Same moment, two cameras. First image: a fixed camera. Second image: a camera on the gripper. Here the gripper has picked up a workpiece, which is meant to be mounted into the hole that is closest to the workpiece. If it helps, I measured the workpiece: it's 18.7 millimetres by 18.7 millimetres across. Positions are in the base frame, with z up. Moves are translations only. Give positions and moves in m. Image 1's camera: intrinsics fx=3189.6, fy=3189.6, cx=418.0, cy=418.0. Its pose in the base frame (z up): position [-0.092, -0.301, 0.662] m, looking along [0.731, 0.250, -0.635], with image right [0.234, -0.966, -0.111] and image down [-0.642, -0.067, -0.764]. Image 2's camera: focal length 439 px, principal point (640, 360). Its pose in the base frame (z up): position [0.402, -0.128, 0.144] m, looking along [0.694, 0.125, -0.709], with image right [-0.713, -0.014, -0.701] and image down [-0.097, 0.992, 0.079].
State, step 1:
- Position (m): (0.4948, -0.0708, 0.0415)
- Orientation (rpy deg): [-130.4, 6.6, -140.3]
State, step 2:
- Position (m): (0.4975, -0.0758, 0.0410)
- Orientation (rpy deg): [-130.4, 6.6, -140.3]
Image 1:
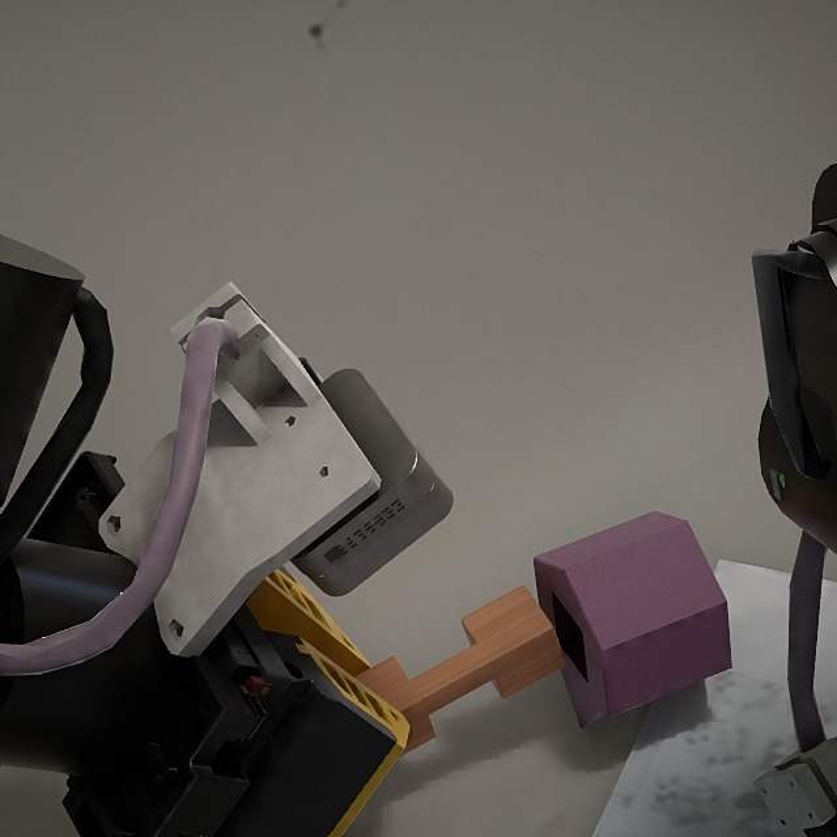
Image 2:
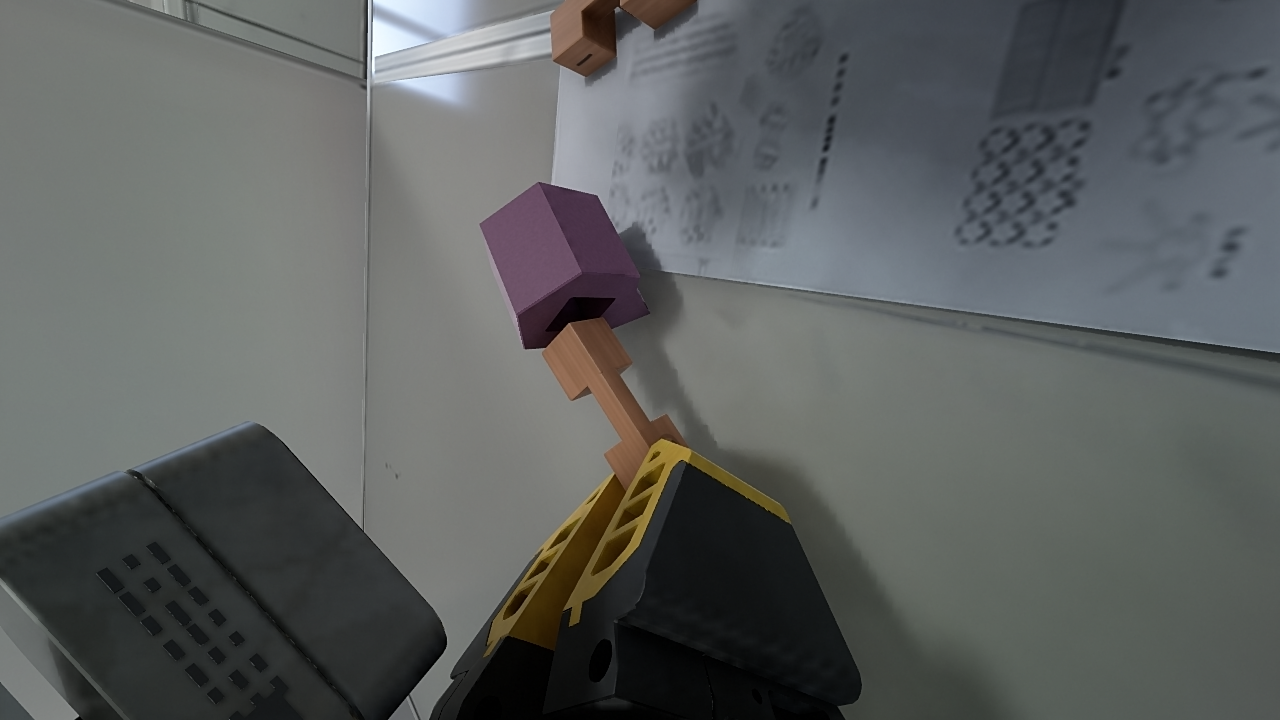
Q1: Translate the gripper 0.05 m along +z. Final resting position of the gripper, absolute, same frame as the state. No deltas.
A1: (0.4975, -0.0758, 0.0910)
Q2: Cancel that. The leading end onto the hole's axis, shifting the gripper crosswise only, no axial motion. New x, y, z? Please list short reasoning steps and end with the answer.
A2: Now at (0.4975, -0.0758, 0.0410)
Move by (-0.0043, -0.0033, -0.0026)
x: 0.4975 - 0.0043 = 0.4932
y: -0.0758 - 0.0033 = -0.0791
z: 0.0410 - 0.0026 = 0.0384
So: (0.4932, -0.0791, 0.0384)
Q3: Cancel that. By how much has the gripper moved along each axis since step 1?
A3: (0.0027, -0.0050, -0.0005)
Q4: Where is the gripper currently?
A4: (0.4975, -0.0758, 0.0410)
